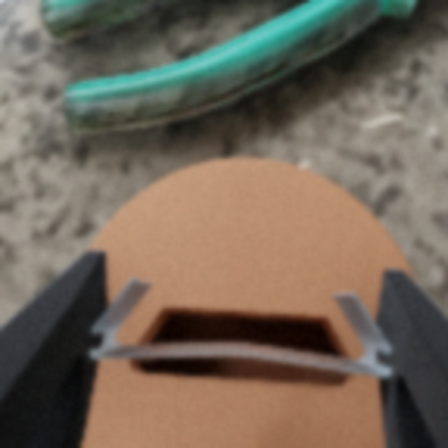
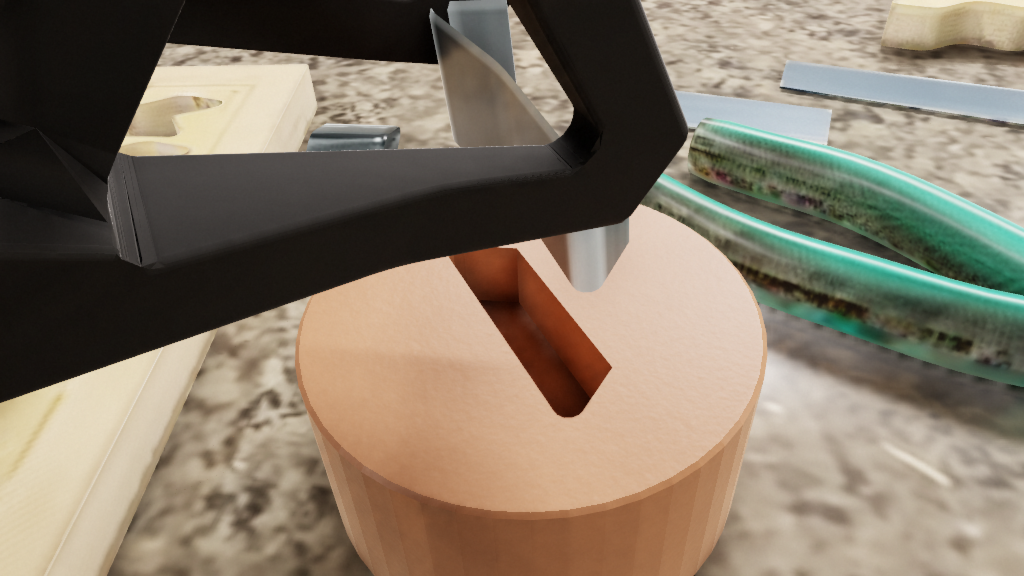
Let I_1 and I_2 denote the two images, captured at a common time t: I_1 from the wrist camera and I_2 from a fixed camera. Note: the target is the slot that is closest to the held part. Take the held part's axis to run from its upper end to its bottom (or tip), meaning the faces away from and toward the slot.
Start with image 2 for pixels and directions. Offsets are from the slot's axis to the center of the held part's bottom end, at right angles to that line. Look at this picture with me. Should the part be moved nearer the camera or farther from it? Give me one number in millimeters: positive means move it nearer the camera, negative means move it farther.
+1.3 mm
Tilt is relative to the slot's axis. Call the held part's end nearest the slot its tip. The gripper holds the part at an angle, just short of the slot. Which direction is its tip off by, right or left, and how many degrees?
Right, 4.2 degrees
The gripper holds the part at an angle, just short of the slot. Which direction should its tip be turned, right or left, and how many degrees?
Left, 4.2 degrees
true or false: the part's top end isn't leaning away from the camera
true
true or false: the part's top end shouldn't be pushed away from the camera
false
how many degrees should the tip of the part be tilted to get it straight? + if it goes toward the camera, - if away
+3.9°
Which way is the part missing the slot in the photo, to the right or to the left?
It's missing it to the right.
